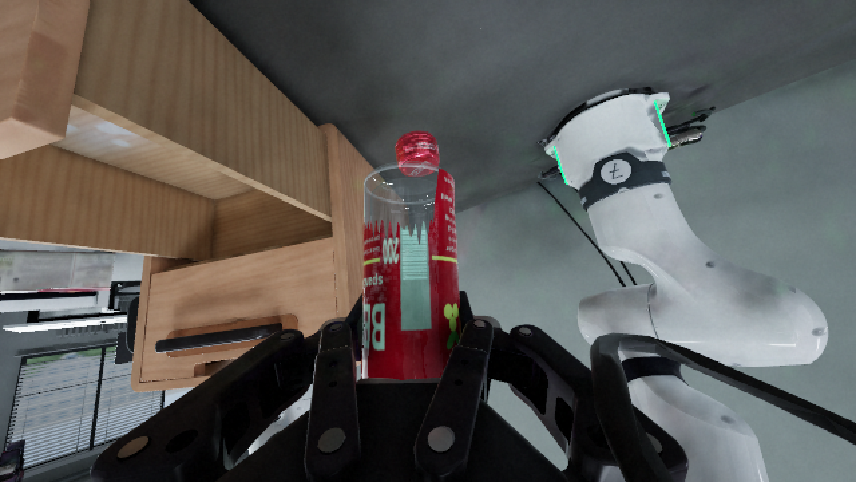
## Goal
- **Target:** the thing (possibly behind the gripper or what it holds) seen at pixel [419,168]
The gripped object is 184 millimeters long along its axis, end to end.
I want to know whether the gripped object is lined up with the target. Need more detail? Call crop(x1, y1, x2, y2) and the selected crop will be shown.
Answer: crop(330, 90, 570, 330)
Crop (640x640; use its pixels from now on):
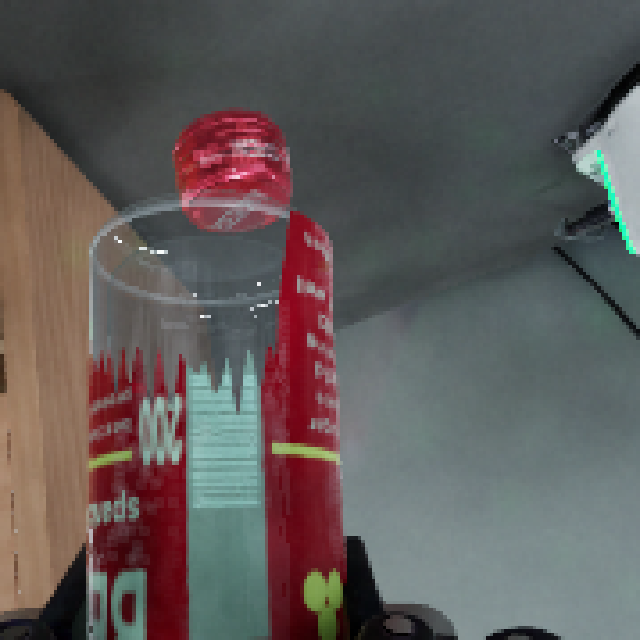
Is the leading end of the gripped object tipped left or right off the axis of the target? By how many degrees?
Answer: 6 deg right
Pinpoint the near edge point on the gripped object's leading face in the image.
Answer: (199, 183)
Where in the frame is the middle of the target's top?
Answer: (239, 211)
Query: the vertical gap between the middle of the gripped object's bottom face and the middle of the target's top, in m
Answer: 0.011
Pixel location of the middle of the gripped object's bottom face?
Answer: (211, 242)
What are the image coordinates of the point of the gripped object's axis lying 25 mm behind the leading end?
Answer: (212, 347)
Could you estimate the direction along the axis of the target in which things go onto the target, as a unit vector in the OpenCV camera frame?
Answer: [-0.14, -0.96, 0.22]
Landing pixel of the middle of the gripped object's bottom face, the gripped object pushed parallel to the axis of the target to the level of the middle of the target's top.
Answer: (205, 199)
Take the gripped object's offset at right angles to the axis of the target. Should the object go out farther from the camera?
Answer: Yes
